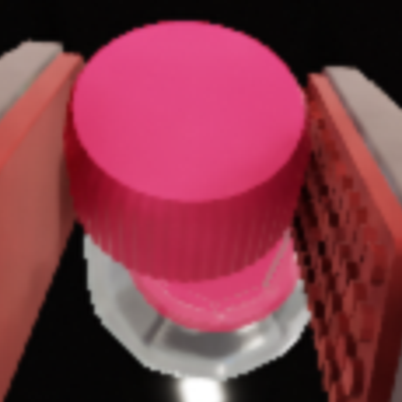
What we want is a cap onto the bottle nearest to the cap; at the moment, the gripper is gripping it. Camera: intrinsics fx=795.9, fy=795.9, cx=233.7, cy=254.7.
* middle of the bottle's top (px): x=219, y=230
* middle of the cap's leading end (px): x=185, y=183
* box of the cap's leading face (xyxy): [71, 96, 297, 282]
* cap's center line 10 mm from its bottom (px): x=188, y=137
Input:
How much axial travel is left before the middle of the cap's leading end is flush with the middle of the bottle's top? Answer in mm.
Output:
Can't tell exactly when looking along the axis: roughly 5 to 18 mm. A side view would help.
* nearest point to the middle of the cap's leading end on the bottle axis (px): x=223, y=222
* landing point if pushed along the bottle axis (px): x=186, y=196
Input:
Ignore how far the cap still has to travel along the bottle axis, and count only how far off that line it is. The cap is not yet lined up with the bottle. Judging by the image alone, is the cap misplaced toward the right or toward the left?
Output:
Toward the left
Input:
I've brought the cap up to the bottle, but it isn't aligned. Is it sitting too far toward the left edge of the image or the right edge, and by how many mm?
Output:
The left edge, 5.1 mm
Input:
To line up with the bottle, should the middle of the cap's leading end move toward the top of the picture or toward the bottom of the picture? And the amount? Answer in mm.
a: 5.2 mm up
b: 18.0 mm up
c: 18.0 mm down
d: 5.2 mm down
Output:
d
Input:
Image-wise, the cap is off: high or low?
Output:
High
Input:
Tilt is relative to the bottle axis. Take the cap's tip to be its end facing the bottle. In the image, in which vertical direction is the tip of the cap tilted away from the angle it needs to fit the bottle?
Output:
Down
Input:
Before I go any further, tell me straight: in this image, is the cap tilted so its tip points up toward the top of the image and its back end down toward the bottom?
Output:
No
